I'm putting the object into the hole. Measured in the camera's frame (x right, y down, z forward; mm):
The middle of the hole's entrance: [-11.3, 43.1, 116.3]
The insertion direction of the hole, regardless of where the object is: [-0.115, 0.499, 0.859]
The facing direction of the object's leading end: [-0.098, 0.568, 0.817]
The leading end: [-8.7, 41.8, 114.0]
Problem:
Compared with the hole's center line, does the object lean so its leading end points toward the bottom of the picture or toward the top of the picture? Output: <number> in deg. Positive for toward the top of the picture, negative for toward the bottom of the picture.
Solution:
-5
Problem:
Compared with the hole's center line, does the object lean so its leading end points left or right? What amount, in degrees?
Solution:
Right, 1 degree
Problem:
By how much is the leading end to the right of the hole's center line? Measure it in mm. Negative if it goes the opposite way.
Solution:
2
